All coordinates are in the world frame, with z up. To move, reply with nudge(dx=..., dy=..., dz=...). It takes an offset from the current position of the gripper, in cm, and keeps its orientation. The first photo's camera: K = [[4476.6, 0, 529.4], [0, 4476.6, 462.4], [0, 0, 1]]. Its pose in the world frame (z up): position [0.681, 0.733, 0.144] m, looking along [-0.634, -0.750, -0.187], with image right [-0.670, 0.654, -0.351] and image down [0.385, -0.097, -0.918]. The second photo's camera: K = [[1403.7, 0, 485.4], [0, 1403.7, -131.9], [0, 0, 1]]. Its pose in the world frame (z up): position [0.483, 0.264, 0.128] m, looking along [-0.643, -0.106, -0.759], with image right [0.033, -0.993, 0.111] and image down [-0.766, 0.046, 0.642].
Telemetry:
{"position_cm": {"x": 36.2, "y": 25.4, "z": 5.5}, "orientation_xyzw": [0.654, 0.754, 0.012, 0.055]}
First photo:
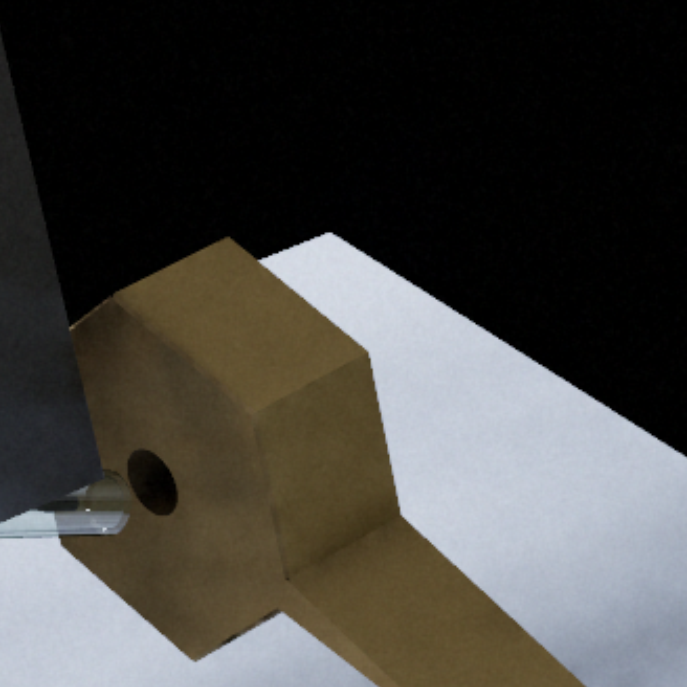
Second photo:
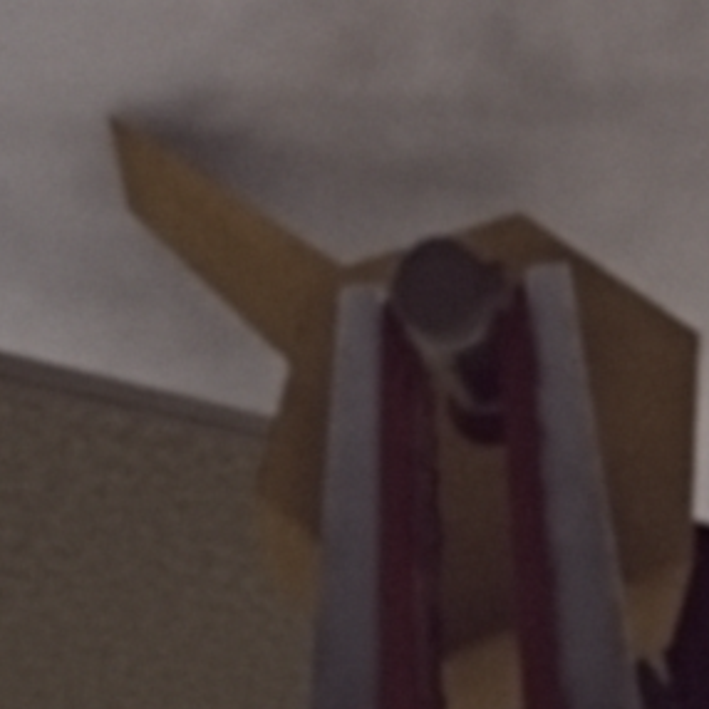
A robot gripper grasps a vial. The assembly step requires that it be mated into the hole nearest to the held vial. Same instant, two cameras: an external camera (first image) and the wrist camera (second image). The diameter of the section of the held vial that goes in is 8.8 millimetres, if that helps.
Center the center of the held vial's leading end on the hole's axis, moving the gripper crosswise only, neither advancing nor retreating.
nudge(dx=0.0, dy=-0.1, dz=0.0)
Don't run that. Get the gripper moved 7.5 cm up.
nudge(dx=0.0, dy=0.0, dz=7.5)
